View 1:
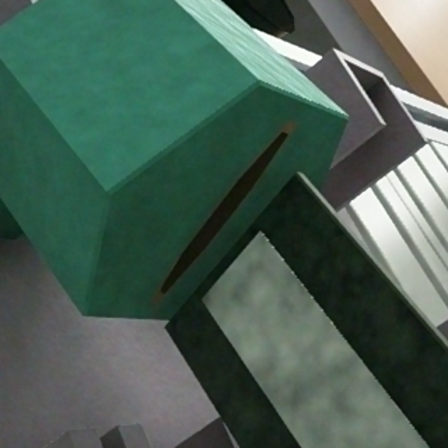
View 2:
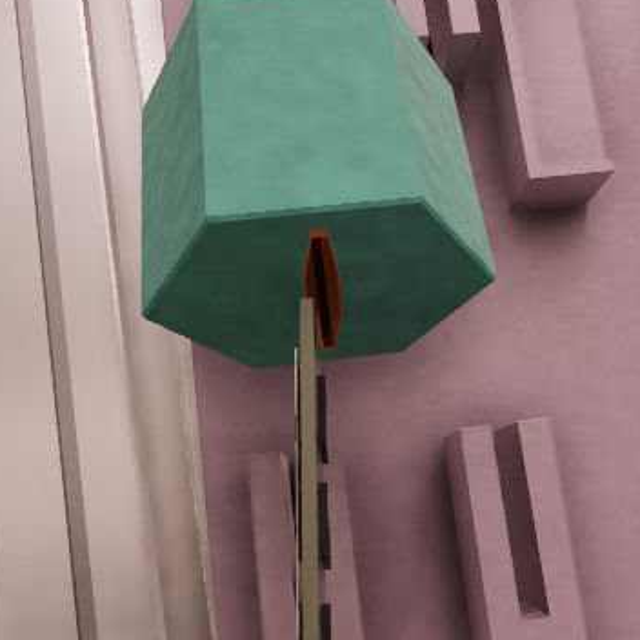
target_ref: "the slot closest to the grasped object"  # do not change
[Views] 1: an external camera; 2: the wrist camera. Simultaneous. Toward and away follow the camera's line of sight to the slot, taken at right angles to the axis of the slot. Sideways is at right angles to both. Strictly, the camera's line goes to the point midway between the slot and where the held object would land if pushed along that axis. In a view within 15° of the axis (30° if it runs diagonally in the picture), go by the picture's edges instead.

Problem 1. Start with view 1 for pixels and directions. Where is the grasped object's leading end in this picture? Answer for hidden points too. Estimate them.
[230, 252]
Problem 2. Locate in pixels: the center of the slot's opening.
[220, 216]
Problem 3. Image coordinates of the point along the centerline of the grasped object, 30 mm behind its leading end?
[353, 419]
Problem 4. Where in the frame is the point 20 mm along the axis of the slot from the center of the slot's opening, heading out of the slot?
[304, 310]
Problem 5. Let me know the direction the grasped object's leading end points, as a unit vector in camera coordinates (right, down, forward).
[-0.46, -0.62, 0.63]
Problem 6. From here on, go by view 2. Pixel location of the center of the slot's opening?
[323, 299]
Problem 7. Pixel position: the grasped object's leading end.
[312, 347]
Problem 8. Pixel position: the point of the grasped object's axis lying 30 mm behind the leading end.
[316, 571]
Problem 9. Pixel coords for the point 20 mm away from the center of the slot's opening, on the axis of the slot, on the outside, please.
[339, 432]
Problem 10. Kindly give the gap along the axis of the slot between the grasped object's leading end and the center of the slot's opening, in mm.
7 mm
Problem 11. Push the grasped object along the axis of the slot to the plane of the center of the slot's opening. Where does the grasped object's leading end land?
[307, 306]
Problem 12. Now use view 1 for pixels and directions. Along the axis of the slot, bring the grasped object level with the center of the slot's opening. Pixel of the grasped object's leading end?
[205, 222]
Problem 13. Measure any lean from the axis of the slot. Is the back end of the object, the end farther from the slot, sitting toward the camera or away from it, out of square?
Toward the camera
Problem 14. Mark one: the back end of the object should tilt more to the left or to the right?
right
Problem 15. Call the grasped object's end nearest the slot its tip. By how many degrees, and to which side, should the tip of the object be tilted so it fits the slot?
4° to the left
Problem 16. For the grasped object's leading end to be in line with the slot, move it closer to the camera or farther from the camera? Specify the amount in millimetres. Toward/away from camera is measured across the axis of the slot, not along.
Farther, 2 mm
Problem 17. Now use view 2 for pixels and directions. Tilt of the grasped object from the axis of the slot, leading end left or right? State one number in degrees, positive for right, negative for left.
5
